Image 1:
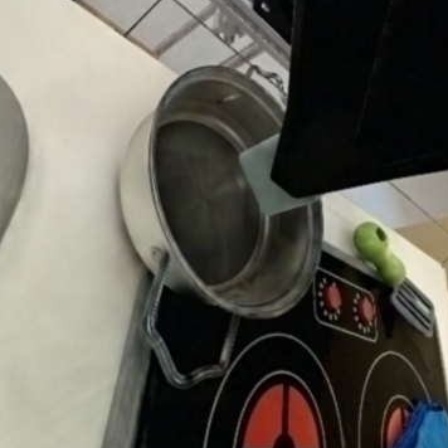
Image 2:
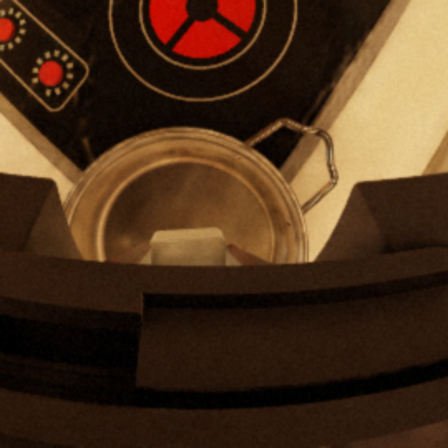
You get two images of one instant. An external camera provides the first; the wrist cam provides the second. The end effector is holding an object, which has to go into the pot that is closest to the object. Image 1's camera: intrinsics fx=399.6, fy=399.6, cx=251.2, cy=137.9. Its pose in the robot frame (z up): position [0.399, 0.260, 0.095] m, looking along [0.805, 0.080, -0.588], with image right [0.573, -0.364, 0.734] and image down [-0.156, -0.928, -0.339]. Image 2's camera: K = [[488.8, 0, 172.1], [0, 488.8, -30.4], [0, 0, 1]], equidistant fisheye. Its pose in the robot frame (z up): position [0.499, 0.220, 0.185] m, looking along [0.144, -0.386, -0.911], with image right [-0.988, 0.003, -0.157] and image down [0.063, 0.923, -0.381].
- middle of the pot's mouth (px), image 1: [253, 181]
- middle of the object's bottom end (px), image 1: [268, 176]
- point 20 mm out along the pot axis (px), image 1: [292, 166]
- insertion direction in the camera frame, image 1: [-0.73, 0.34, 0.59]
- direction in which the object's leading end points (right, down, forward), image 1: [-0.65, 0.35, 0.67]
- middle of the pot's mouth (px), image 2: [176, 254]
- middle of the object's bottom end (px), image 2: [189, 260]
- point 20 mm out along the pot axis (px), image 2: [167, 264]
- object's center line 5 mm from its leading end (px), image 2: [189, 263]
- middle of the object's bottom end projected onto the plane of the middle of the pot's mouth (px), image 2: [193, 254]
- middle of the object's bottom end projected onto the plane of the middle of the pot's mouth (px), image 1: [244, 185]
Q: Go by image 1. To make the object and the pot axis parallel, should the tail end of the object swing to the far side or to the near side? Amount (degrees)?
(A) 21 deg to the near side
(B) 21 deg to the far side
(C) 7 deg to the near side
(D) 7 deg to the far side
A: D
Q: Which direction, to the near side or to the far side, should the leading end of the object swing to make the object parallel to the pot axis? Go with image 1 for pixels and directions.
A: near side
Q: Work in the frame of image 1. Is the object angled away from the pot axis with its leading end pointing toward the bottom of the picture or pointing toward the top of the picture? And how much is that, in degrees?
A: 2 deg down
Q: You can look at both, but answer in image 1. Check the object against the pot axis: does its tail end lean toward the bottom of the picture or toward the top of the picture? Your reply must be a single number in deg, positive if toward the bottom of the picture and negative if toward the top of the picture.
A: -2
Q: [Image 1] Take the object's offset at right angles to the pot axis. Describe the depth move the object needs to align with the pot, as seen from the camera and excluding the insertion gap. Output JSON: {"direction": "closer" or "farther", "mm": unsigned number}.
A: {"direction": "farther", "mm": 6.6}
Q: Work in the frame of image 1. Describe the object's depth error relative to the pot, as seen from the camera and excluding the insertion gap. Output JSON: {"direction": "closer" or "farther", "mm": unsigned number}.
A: {"direction": "closer", "mm": 6.6}
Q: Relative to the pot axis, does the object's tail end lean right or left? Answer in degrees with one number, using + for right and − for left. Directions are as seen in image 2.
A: 7
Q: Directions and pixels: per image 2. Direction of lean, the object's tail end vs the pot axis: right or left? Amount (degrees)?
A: 7 deg right
